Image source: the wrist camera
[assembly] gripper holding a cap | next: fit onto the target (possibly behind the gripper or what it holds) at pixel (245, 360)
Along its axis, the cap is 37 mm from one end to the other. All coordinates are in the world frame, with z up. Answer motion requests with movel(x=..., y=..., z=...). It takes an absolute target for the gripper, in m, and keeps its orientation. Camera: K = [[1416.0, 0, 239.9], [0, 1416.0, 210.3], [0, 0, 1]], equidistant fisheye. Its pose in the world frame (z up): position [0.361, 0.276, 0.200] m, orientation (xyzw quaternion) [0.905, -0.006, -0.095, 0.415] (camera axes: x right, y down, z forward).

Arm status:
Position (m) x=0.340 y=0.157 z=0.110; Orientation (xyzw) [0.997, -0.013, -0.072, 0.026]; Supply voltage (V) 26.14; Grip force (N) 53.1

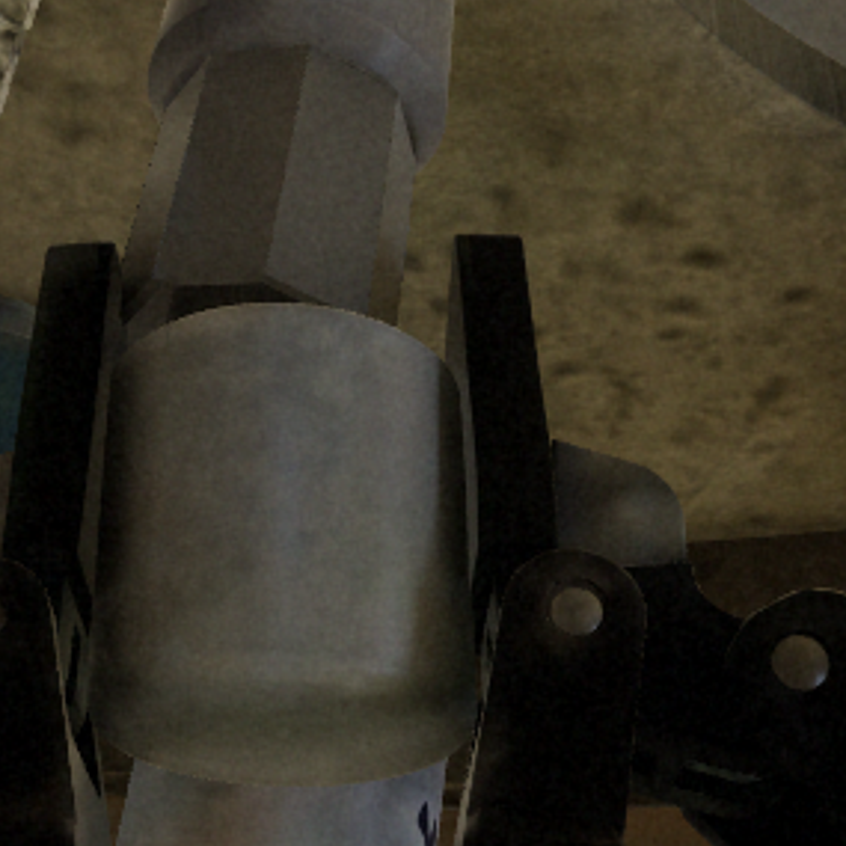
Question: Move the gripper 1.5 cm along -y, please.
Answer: movel(x=0.340, y=0.142, z=0.110)
